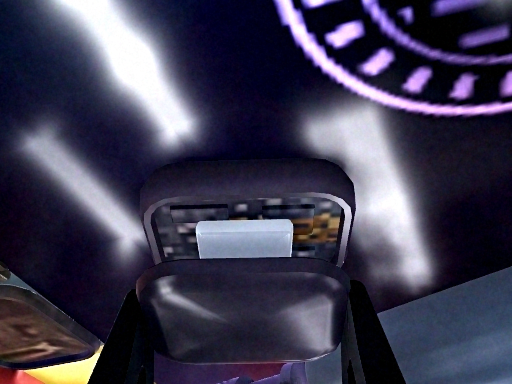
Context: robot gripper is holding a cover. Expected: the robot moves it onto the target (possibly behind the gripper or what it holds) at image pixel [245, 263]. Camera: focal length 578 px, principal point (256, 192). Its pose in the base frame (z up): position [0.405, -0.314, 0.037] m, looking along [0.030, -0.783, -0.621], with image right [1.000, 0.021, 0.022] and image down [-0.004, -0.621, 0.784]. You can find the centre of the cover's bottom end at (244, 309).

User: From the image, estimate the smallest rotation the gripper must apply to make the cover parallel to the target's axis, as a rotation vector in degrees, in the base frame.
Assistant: [6, 1, 0]
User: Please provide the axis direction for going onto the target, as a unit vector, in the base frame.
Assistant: [0.00, 0.00, -1.00]
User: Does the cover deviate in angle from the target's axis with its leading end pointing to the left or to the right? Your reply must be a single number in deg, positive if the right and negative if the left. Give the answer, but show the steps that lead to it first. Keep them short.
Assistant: Leading end at (244, 309)
10 mm back along its center line: (244, 352)
If it were straight, that would be at (245, 354)
The difference has a component of 0.6 px to the left
At about 5.03 px/mm, that's 0.6 / 5.03 = 0.1 mm
Its rear end leans asin(0.1 / 10) = 1° that way, so its leading end points to the right
Final answer: +1
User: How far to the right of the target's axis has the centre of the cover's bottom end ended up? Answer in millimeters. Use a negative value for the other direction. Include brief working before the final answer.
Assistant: Leading end at (244, 309), target at (245, 263)
Gap along the axis ≈ 9.9 mm
Pushed straight on, it lands at (244, 268)
Its miss has a component of 1.4 px to the left
Scale that way ≈ 4.55 px/mm
Offset = 1.4 / 4.55 = 0.3 mm
Final answer: -0.3
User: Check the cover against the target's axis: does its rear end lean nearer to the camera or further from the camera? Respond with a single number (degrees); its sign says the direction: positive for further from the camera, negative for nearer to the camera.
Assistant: -6
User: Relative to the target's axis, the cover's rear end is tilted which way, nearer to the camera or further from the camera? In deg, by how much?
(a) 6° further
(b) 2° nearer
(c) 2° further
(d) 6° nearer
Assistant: d
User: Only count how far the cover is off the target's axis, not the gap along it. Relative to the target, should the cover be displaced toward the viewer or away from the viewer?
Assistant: Toward the viewer
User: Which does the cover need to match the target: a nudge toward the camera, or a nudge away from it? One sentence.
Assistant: It needs a nudge toward the camera.
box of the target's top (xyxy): [194, 230, 294, 291]
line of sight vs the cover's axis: 57°
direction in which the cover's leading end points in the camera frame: [-0.01, -0.71, 0.71]
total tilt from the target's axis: 6°
